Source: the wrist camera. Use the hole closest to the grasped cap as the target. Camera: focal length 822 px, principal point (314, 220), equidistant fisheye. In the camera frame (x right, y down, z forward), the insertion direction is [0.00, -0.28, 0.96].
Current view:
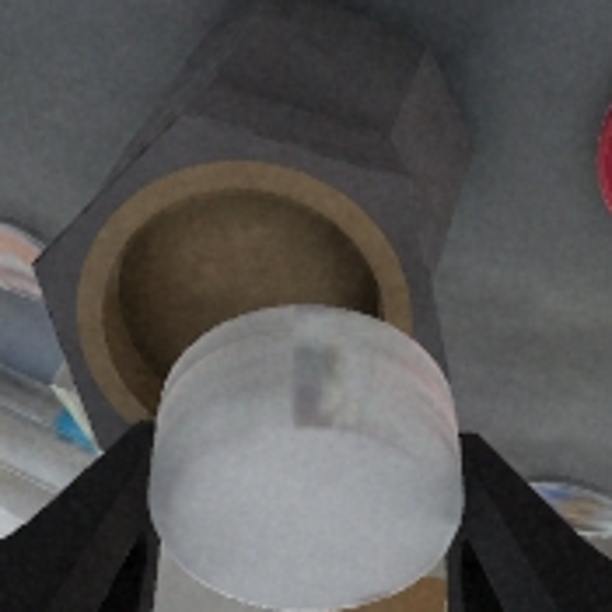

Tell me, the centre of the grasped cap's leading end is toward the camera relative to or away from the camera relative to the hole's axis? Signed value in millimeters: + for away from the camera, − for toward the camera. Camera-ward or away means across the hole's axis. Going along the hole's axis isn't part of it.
5.7
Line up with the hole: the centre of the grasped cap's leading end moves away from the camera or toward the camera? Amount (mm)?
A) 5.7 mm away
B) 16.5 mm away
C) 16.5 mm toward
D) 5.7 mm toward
D
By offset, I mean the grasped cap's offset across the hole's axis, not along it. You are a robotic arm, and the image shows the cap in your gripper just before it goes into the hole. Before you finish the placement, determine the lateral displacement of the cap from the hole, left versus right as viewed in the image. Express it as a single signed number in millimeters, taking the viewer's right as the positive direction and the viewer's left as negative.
+11.3 mm
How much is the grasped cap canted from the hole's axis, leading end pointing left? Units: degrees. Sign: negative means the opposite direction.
1
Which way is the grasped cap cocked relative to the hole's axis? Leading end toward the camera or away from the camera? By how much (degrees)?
Toward, 11 deg
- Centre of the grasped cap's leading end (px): (307, 422)
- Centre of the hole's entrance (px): (241, 327)
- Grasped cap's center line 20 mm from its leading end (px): (305, 526)
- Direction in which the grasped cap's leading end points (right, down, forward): [0.00, -0.45, 0.89]
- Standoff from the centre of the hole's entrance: 18.0 mm
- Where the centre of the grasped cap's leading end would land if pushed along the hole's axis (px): (307, 366)
